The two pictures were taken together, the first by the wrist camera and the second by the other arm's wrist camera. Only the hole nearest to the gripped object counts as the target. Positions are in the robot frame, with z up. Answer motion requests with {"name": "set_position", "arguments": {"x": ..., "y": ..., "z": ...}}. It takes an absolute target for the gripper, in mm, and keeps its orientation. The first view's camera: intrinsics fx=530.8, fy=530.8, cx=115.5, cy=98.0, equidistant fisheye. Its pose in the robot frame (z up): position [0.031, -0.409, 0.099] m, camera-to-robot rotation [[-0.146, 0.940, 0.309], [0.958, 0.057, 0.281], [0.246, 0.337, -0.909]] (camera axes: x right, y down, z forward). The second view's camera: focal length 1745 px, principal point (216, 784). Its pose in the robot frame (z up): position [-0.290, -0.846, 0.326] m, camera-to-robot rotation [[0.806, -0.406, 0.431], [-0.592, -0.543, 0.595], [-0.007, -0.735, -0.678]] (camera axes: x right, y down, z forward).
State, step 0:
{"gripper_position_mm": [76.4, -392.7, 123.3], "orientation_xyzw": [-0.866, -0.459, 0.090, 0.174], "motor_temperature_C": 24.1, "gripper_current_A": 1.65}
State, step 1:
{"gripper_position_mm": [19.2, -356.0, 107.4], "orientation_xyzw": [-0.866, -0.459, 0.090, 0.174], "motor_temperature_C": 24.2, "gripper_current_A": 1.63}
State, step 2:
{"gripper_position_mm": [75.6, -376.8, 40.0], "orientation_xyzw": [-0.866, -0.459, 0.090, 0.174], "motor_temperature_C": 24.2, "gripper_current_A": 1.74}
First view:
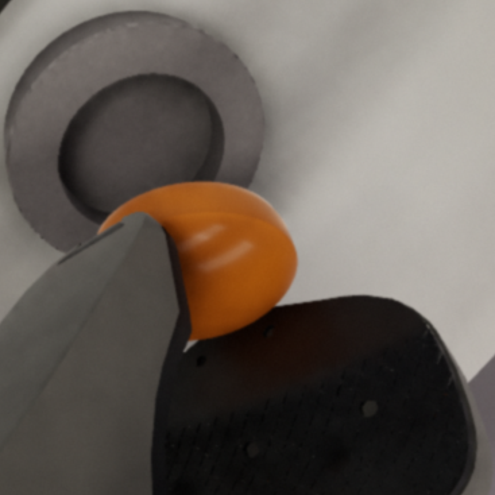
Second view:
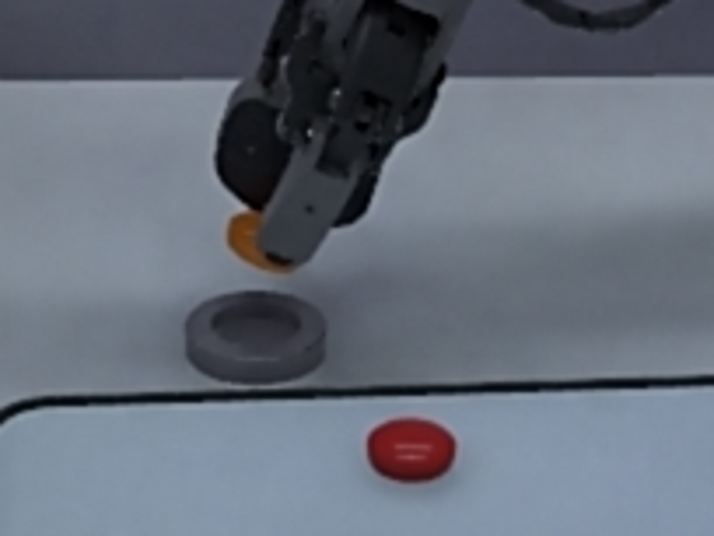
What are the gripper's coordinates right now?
[75.6, -376.8, 40.0]
